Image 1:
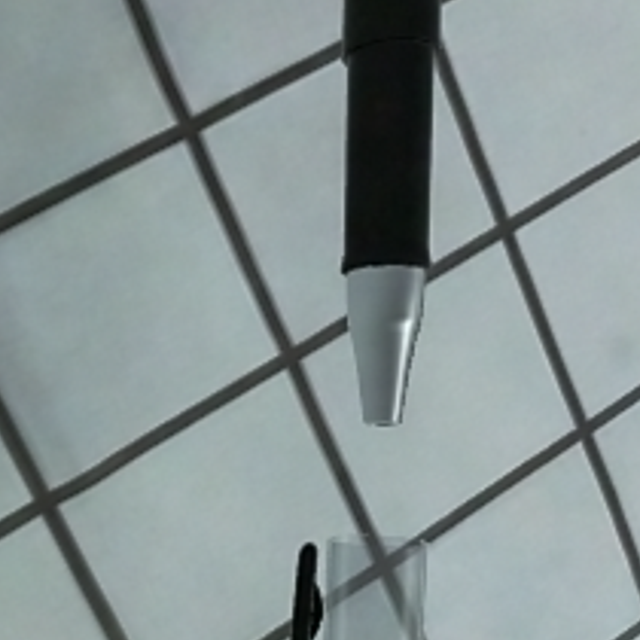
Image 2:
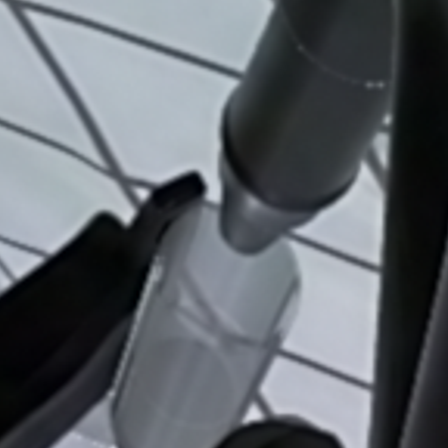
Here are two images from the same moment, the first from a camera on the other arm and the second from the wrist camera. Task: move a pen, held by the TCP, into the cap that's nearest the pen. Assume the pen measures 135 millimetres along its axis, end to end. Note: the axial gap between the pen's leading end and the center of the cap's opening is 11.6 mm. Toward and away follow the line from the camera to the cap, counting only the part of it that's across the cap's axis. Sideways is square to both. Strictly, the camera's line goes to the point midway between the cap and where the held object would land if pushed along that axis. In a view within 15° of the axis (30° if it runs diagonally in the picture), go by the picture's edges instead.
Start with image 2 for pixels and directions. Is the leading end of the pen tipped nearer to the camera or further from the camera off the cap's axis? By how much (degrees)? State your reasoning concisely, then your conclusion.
If it were straight, the pen would be seen about 17° from end-on
It's seen about 22° from end-on
Its back end leans 22 - 17 = 5° further from the camera, so its leading end points nearer to the camera
So: 5 deg nearer

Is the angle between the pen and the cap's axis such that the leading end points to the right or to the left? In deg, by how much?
2 deg left
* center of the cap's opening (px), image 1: (376, 540)
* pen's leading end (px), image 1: (382, 425)
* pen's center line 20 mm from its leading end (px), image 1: (386, 225)
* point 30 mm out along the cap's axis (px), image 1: (390, 238)
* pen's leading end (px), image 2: (245, 228)
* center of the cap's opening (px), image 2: (229, 276)
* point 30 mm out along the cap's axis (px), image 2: (285, 137)
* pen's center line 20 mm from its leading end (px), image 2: (303, 113)
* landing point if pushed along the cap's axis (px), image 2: (225, 278)
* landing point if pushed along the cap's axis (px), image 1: (376, 541)
